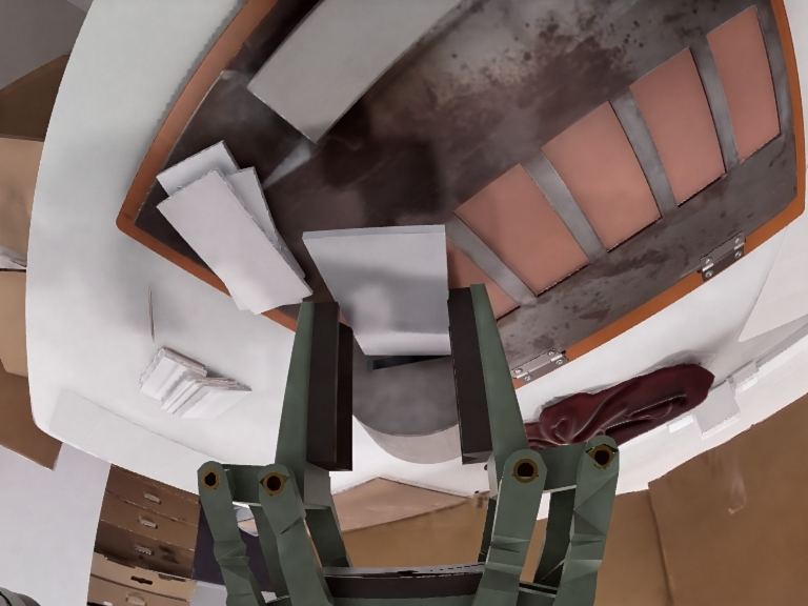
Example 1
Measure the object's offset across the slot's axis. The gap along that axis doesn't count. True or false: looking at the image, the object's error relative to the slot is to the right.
False
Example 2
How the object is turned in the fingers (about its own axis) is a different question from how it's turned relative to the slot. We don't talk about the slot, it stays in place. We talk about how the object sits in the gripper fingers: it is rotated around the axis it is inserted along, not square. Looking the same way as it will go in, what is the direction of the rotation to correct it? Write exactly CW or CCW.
CCW
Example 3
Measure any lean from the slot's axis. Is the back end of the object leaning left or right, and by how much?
Right, 2.3°
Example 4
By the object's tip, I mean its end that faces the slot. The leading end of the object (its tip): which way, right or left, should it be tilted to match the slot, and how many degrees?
Right, 2.3°
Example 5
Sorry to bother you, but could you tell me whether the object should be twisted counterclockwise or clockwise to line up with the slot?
Counterclockwise
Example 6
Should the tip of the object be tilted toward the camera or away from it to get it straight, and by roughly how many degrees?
Toward the camera, 13.2°
